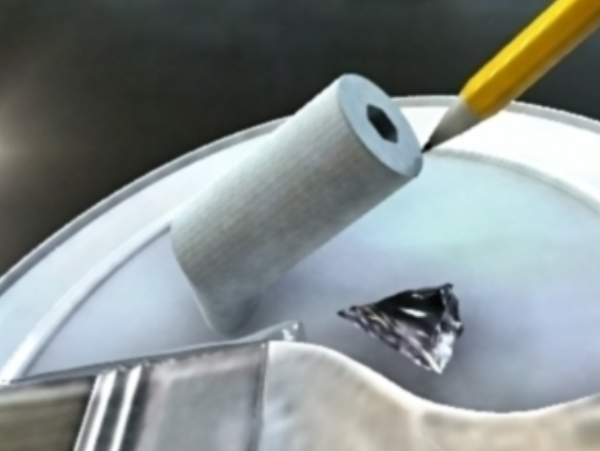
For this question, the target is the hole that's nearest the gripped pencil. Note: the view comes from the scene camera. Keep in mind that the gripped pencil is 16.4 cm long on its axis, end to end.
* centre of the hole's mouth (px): [382, 123]
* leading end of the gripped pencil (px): [422, 151]
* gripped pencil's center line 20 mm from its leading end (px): [502, 80]
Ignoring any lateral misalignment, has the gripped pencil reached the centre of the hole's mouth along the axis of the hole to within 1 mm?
yes
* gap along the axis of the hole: 0.7 mm
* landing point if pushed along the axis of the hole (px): [419, 154]
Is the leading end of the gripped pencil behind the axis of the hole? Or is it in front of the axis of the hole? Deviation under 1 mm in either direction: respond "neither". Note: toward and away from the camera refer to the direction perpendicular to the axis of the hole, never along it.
behind
